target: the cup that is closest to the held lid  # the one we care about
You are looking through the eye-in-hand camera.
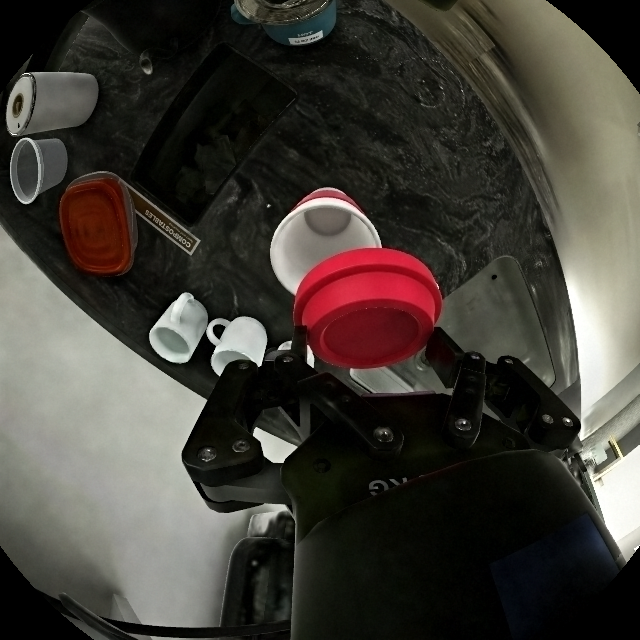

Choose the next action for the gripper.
Swing the held lid's back end 17° towards the camera, pivoting on its leading end. Shift the held lid 26.3 mm left and 14.9 mm towards the camera. Then push it straight on.
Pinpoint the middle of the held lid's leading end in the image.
(366, 303)
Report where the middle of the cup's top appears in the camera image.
(326, 258)
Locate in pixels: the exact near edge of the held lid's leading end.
(366, 247)
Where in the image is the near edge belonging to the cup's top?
(318, 202)
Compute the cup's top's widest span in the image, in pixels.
112 px
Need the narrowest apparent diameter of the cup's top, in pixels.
102 px
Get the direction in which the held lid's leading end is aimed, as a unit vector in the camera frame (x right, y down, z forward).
[0.00, -0.80, 0.60]
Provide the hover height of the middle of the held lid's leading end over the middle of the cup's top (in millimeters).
47.5 mm
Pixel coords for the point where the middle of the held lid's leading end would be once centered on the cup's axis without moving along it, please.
(324, 287)
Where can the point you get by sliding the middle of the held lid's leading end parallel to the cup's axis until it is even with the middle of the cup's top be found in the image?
(360, 271)
